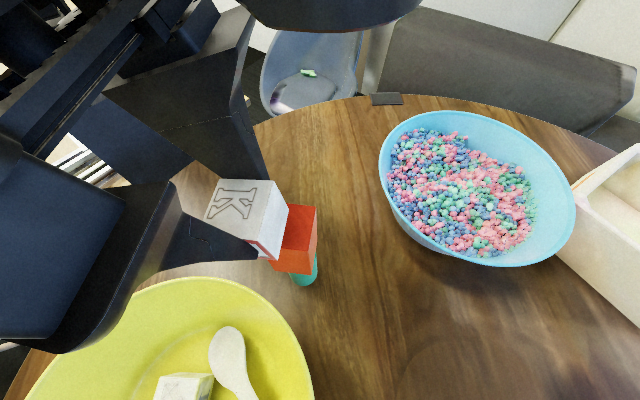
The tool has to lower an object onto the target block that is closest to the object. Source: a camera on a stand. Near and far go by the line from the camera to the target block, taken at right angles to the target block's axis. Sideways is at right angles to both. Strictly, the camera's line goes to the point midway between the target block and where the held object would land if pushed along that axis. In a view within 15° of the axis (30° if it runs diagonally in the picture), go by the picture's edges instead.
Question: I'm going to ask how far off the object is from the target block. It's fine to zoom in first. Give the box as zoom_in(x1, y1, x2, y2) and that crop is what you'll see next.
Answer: zoom_in(140, 120, 370, 350)
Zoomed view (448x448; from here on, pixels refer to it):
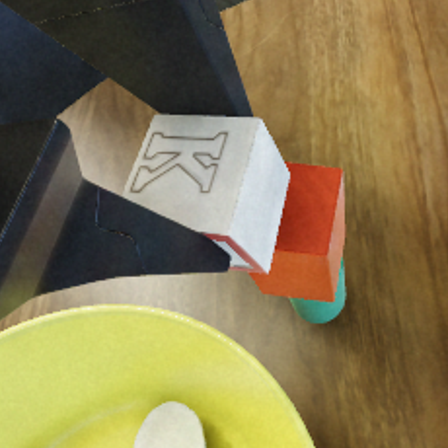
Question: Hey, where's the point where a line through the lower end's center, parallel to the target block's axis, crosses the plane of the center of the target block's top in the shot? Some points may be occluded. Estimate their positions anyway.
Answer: (236, 223)
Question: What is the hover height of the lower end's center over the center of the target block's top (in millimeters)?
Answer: 4.4 mm
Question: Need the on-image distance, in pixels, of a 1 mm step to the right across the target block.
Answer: 3.4
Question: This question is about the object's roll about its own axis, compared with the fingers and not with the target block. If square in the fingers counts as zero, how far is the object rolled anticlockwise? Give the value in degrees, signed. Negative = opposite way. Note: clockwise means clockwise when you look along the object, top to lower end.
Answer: -1
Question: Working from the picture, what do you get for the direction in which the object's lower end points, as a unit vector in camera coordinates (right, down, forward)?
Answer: [0.12, 0.49, 0.86]
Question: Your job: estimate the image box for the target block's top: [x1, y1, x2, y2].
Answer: [226, 155, 343, 258]
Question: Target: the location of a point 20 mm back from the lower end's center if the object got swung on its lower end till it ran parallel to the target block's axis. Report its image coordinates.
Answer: (215, 186)
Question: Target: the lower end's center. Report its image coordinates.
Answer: (232, 217)
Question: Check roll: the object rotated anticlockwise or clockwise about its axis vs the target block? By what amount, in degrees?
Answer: Anticlockwise, 1°
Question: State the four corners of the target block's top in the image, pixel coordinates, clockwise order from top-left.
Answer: (251, 155), (343, 167), (328, 258), (226, 243)
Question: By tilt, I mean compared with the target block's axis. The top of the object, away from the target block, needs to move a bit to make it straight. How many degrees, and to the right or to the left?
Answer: 7° to the right
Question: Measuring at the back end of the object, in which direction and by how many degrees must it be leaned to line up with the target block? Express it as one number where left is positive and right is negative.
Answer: -7°
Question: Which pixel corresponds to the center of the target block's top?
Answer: (287, 203)
